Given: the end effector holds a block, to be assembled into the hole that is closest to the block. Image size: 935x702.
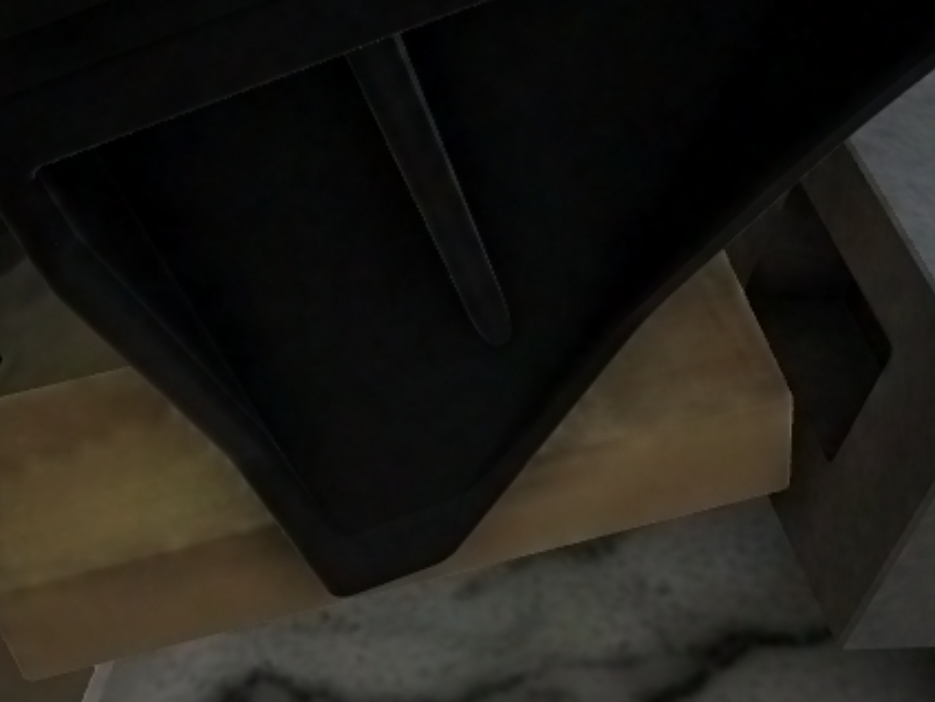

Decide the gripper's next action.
Swing the block's rear end 16° up in the image and 15° towards the camera, pivoting on its leading end. Shift the block 4 mm up in the image and 4 mm towards the camera. Then guide it straight in.

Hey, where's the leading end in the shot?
[752, 356]

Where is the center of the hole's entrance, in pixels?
[813, 318]

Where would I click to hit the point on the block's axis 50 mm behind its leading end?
[260, 477]

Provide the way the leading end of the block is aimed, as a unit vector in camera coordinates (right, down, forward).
[0.96, -0.24, 0.13]

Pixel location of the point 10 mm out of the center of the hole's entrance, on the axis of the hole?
[723, 313]

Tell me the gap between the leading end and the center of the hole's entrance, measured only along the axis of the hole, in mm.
4 mm

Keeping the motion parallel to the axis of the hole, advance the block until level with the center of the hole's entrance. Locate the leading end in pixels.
[789, 358]
